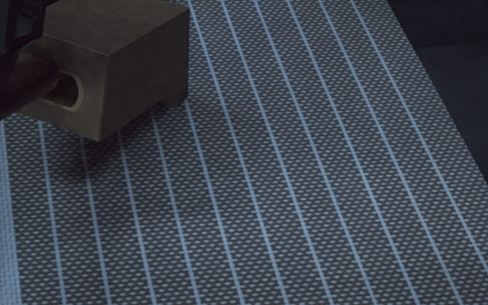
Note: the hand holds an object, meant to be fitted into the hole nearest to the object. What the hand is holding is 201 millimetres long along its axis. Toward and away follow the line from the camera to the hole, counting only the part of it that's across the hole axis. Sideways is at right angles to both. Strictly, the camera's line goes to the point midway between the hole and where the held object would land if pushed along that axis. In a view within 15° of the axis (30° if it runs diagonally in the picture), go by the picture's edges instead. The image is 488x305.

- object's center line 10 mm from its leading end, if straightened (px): (17, 77)
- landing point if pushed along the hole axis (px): (37, 66)
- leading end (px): (36, 67)
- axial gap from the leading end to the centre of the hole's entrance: 0.8 mm
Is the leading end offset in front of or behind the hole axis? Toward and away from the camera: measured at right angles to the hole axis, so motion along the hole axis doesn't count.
behind
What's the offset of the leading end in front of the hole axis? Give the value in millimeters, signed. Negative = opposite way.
-1.2
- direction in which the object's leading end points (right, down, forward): [0.33, -0.34, 0.88]
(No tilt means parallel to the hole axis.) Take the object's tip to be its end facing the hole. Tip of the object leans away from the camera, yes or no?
Yes
